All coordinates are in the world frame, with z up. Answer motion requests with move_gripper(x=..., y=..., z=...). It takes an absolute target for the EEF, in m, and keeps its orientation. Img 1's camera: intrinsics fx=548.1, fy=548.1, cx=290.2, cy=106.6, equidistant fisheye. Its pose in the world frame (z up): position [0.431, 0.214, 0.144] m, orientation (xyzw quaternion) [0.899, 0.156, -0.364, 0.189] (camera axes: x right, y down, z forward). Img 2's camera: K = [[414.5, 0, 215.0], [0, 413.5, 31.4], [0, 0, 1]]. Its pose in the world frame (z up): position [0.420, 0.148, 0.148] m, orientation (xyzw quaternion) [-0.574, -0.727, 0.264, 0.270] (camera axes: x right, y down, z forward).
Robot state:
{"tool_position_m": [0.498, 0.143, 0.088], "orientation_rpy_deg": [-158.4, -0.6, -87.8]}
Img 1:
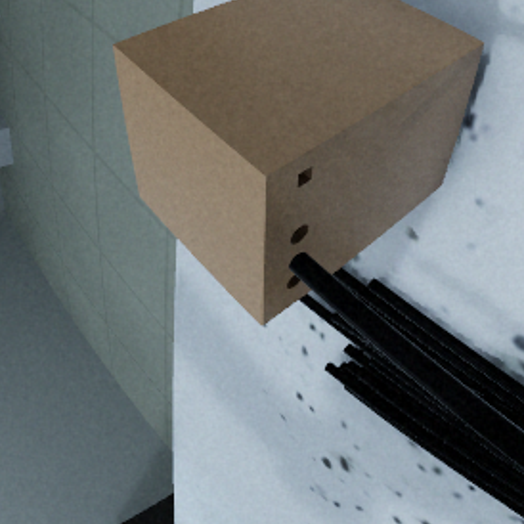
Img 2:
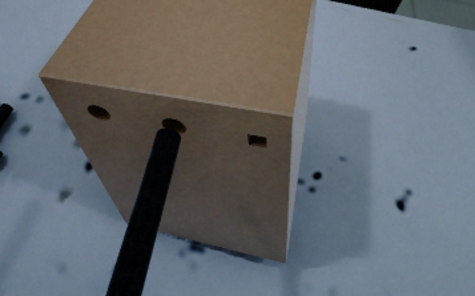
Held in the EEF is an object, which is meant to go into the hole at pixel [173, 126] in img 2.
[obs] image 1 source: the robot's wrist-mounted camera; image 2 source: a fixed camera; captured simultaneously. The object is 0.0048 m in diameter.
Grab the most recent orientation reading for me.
[-158.4, -0.6, -87.8]
